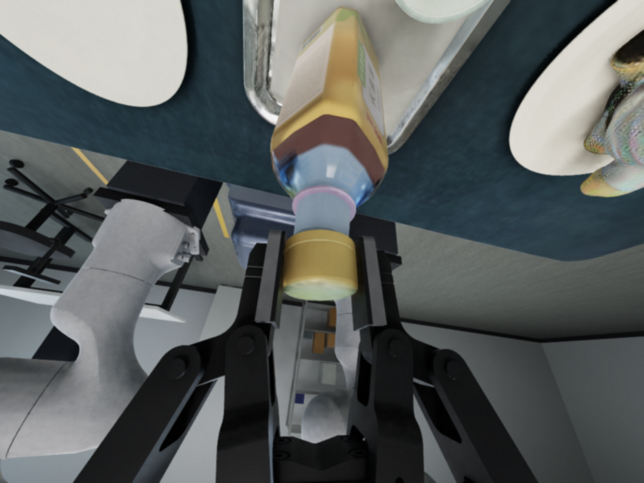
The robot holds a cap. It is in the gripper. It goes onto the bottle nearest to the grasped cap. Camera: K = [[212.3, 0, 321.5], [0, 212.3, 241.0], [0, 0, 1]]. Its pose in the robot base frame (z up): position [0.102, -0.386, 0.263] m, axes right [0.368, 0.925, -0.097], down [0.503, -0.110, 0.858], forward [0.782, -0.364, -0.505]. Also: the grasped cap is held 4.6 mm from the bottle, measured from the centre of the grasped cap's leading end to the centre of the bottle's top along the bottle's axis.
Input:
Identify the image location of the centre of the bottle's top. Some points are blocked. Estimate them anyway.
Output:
[320, 242]
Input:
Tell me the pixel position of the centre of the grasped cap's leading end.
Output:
[320, 247]
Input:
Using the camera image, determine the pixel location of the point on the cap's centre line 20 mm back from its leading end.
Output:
[319, 289]
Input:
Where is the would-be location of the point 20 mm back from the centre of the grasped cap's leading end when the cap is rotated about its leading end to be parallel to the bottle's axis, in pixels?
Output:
[315, 289]
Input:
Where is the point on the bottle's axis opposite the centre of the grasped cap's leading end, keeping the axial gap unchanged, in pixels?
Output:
[319, 250]
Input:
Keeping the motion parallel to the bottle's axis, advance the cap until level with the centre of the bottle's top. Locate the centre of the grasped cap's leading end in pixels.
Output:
[320, 239]
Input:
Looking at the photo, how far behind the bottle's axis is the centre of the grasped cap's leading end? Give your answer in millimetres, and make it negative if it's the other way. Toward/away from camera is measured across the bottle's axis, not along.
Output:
-3.4
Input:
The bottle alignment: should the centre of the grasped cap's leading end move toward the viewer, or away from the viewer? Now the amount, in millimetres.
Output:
away, 3.4 mm
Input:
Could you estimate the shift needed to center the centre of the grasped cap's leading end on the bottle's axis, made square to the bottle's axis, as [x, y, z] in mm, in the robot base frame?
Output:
[3.1, -1.5, 0.0]
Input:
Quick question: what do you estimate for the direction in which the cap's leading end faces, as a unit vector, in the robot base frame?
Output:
[-0.06, -0.08, -0.99]
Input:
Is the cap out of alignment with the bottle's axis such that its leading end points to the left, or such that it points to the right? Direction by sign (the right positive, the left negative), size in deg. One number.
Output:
-6
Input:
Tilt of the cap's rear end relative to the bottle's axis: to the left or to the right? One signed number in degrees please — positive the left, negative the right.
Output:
-6
